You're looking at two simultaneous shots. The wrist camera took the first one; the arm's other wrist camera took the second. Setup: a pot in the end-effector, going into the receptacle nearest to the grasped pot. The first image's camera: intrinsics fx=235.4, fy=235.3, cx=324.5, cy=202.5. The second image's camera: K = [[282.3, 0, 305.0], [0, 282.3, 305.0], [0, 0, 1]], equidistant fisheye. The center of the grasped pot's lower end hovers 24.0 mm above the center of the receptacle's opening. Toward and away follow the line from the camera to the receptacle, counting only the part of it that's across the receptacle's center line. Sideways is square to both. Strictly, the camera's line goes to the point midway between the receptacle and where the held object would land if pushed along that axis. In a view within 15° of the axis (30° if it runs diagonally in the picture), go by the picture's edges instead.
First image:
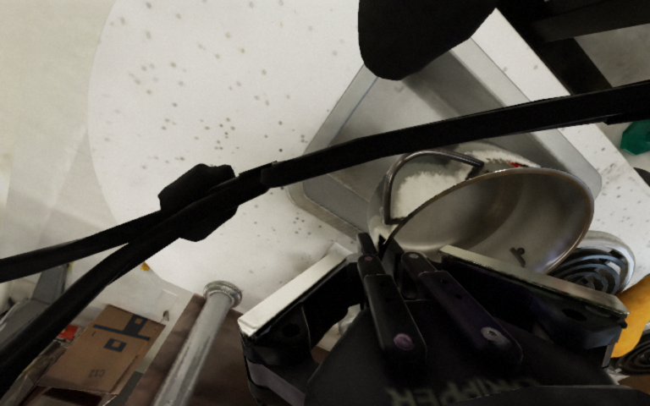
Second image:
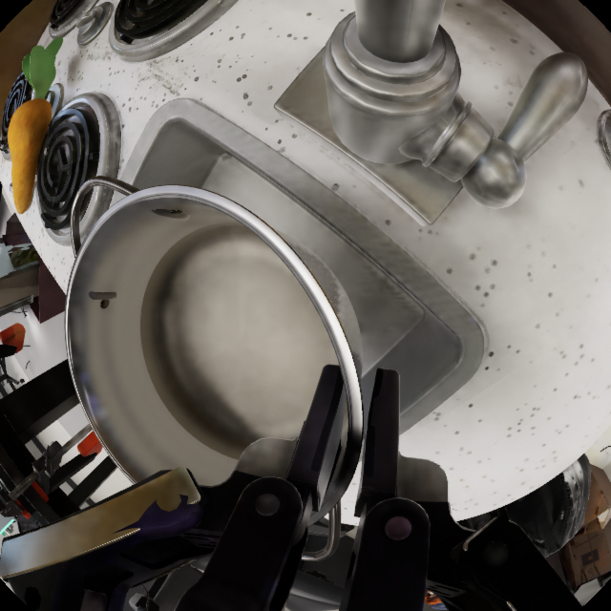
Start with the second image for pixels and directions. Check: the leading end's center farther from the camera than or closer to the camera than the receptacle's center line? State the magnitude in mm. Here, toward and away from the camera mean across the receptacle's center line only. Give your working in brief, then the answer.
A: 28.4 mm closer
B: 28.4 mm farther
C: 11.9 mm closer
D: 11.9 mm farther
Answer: The second image: leading end at (243, 346), receptacle at (232, 321)
The first image: leading end at (434, 201), receptacle at (442, 191)
Let g be the gap along the axis, d the offset away from the second image's camera, and s the offset downward in the second image
s ≈ 13.8 mm
In the second image it looks 3.3 mm out along the axis: 0.57 g + 0.82 d - 0.06 s = 3.3
In the first image it looks 10.3 mm across the axis (down is positive): -0.99 d - 0.11 s = 10.3
Solving: g = 24.4 mm, d = -11.9 mm
Answer: C
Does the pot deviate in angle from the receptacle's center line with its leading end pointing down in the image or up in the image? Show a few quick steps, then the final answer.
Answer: Leading end at (243, 346)
50 mm back along its center line: (176, 382)
If it were straight, that would be at (186, 404)
The difference has a component of 23.0 px up in the image
At about 2.82 px/mm, that's 23.0 / 2.82 = 8.2 mm
Its back end leans asin(8.2 / 50) = 9° that way, so its leading end points down in the image
Answer: down
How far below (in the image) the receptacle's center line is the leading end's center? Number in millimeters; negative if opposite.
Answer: 13.8
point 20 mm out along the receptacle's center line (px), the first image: (452, 200)
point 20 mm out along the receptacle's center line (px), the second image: (215, 334)
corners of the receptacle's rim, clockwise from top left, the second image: (170, 111), (472, 351), (301, 480), (93, 298)
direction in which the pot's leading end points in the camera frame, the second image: [0.29, -0.13, 0.95]
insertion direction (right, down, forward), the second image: [0.23, -0.30, 0.93]
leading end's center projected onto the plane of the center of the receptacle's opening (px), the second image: (260, 328)
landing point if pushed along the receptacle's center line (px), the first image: (423, 189)
